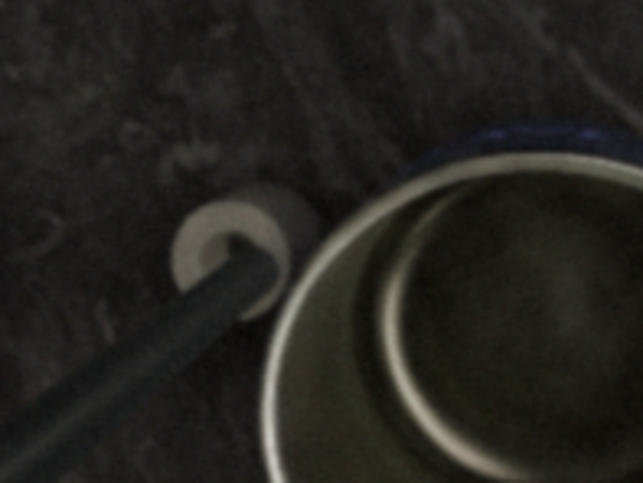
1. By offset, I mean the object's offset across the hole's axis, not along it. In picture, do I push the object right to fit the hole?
No

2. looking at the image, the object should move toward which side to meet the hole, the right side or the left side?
the left side

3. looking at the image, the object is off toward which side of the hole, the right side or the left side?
the right side

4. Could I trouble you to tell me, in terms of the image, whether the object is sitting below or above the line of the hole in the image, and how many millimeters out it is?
Below, 1.4 mm
